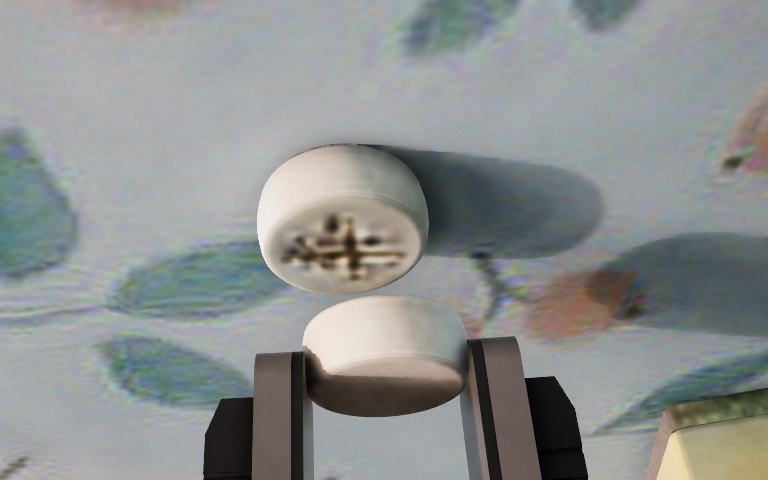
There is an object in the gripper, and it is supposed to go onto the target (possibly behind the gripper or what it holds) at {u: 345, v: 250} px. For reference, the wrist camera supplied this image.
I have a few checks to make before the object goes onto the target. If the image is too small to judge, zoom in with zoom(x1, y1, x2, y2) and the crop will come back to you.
zoom(140, 70, 550, 480)
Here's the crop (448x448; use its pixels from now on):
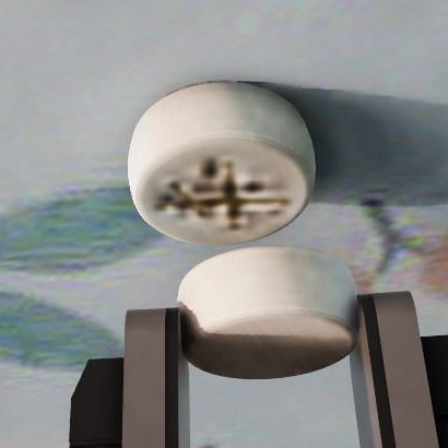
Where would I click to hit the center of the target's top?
[224, 197]
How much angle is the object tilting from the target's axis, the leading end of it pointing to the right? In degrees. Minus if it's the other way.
1
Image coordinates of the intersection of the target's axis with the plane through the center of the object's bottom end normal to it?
[226, 230]
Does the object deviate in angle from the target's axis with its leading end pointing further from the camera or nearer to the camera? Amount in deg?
7° nearer
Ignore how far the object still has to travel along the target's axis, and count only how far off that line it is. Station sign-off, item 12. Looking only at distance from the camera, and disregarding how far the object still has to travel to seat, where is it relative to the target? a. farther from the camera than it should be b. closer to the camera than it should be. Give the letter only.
a
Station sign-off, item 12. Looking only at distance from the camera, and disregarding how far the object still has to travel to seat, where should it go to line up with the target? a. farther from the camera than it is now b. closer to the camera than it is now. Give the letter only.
b
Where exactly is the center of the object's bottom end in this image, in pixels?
[265, 281]
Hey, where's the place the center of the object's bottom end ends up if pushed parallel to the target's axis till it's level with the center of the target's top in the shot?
[262, 249]
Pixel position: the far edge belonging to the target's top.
[229, 249]
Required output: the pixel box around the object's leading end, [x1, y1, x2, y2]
[178, 240, 352, 316]
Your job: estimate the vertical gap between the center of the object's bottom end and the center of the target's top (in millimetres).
5
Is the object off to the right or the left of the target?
It's off to the right.
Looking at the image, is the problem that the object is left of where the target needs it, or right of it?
It's right of it.
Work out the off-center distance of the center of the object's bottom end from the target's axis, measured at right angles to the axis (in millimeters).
14
